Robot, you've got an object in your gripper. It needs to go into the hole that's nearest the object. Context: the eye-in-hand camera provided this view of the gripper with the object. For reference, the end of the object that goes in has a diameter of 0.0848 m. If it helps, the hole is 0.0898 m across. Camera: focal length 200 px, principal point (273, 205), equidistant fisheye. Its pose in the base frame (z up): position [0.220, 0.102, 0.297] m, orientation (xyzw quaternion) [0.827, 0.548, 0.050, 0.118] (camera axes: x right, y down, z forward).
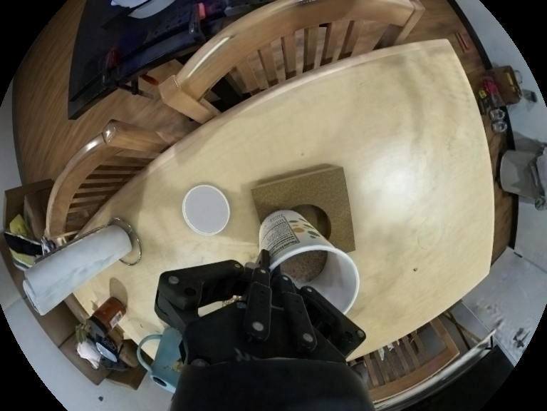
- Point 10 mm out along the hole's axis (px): (306, 232)
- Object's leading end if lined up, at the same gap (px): (305, 232)
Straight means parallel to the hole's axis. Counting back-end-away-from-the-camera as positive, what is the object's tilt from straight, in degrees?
-5 degrees
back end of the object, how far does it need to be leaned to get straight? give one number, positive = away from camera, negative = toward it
+5°
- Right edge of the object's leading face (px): (310, 230)
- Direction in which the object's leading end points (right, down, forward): [-0.07, -0.15, 0.99]
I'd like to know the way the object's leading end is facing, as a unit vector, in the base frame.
[0.05, -0.15, -0.99]
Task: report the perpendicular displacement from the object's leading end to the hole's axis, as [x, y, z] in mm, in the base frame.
[8.2, 33.5, 0.0]
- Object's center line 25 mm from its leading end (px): (286, 240)
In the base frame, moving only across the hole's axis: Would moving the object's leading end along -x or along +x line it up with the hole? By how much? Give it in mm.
8 mm +x
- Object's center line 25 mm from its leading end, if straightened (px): (284, 241)
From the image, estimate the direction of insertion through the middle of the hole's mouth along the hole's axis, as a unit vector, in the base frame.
[0.00, 0.00, -1.00]
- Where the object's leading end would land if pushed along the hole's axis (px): (284, 233)
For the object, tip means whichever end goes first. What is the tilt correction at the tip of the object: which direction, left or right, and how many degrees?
Right, 8°
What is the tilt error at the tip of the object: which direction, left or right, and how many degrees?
Left, 8°
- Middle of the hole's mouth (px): (305, 230)
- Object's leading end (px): (284, 235)
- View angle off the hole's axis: 23°
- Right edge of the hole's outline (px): (331, 226)
